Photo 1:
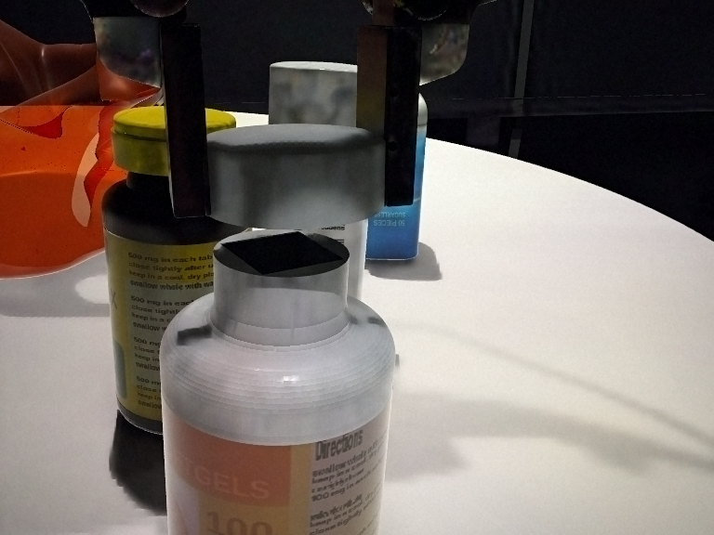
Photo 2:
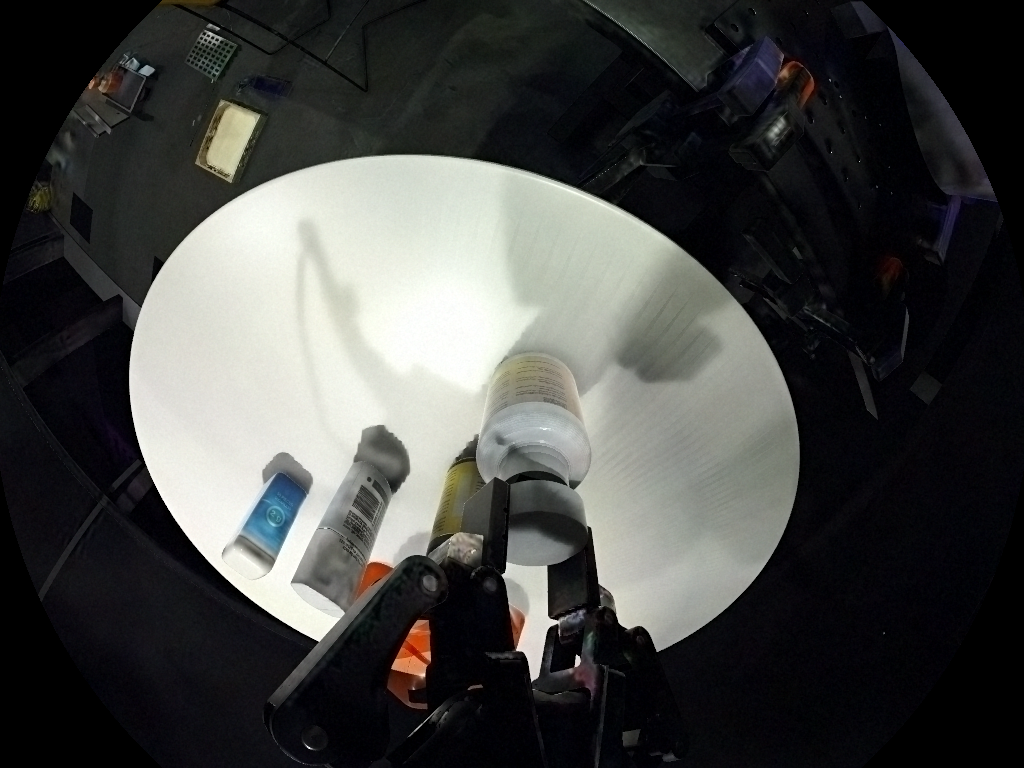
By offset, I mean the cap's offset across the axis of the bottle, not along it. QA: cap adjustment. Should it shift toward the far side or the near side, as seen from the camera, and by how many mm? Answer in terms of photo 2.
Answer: Far side, 3.4 mm
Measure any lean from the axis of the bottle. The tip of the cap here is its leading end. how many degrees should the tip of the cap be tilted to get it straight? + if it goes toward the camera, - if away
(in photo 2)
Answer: -4°
